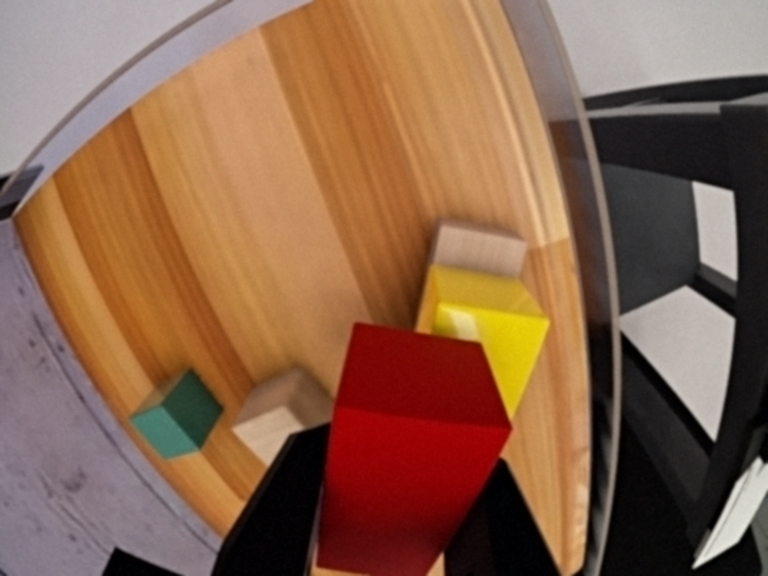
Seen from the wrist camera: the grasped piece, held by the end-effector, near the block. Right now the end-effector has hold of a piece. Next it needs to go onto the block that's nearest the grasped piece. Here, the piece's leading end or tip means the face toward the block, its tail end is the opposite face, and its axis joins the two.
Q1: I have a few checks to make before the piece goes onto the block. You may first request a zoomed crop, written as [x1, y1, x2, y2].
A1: [180, 116, 640, 576]
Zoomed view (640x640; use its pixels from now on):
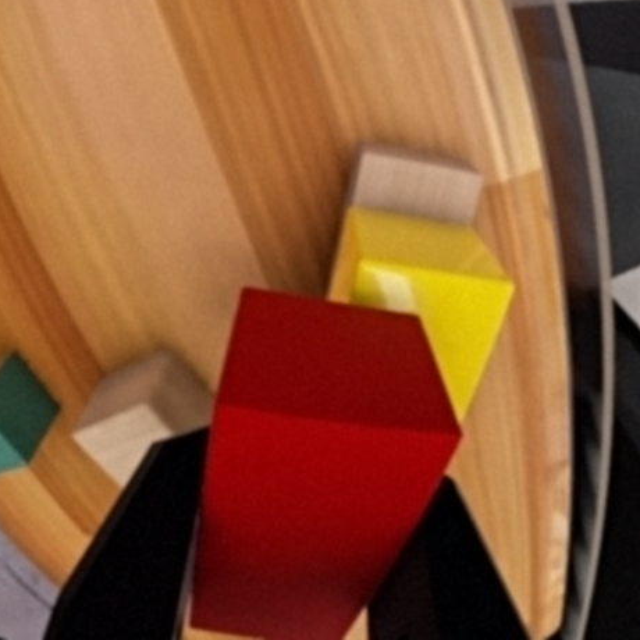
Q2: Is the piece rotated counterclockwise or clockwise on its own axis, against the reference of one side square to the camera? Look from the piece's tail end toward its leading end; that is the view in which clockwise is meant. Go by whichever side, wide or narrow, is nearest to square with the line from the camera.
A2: Clockwise
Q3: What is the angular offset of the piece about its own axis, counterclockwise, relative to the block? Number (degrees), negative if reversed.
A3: -1
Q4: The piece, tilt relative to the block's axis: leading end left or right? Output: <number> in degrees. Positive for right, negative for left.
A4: -1
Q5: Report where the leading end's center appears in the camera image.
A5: (298, 437)
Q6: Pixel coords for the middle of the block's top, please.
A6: (397, 410)
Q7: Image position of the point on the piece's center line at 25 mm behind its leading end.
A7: (295, 546)
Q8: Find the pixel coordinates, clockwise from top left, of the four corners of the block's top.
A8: (357, 258), (519, 284), (421, 510), (297, 499)
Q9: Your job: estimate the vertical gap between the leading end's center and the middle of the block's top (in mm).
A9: 7.9 mm
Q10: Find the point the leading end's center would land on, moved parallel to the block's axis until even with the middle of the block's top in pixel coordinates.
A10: (299, 410)
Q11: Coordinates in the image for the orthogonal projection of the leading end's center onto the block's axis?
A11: (402, 436)
